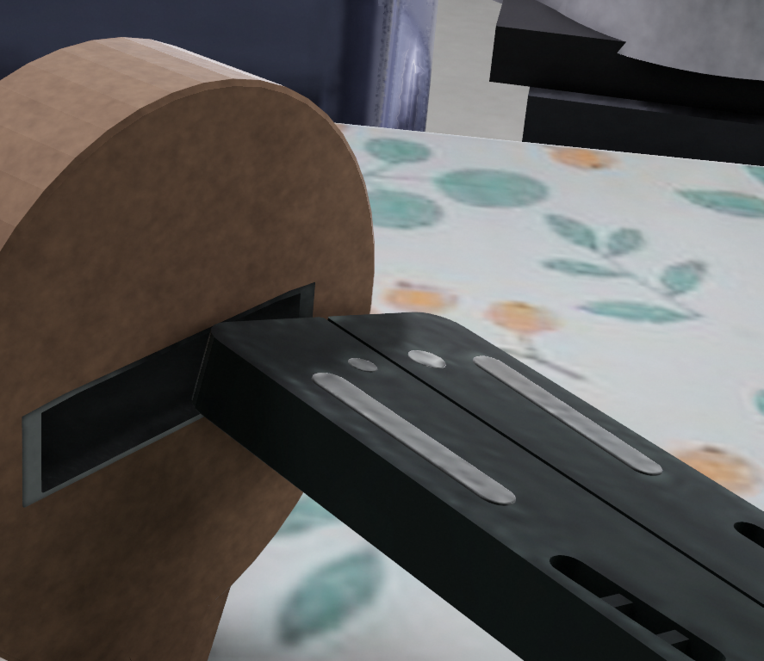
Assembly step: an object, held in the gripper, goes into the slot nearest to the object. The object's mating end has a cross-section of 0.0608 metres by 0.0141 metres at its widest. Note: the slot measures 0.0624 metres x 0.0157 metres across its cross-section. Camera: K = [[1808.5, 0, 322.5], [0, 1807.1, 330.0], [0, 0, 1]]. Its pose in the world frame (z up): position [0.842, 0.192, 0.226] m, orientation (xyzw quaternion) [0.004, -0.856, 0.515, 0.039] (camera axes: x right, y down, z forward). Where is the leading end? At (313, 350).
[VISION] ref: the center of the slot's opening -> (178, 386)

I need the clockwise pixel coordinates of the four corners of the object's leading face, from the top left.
(207, 322), (427, 310), (407, 374), (187, 394)
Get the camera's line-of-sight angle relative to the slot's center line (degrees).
54
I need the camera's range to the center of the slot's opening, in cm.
31.0 cm
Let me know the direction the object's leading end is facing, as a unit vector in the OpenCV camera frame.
[-0.64, -0.43, 0.63]
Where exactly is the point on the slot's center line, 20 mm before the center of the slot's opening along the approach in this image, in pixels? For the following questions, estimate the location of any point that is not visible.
(265, 430)
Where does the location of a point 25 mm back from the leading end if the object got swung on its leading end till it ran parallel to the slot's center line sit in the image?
(423, 401)
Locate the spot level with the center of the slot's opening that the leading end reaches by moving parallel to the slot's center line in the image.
(289, 339)
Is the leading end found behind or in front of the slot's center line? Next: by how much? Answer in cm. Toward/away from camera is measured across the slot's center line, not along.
2.43 cm behind
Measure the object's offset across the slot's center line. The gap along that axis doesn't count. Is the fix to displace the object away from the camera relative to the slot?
No
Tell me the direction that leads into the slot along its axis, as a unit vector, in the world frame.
[0.74, -0.67, 0.00]
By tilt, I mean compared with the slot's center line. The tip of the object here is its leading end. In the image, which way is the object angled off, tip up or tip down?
Tip up
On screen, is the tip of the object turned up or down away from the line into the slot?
up
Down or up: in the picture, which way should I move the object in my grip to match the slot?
down
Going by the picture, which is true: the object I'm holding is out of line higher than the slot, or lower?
higher
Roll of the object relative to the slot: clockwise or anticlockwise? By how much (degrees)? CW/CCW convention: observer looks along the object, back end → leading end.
13 deg clockwise
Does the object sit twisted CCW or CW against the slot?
It sits twisted 13° CW.
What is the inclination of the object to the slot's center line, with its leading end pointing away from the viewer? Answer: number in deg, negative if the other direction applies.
6
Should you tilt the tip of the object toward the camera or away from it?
toward
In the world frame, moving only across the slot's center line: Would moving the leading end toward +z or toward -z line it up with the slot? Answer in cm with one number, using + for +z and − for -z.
0.15
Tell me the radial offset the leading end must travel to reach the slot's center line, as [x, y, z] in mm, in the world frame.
[19.5, 21.6, 1.5]
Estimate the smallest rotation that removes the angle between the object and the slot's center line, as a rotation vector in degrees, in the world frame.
[1, 2, 9]
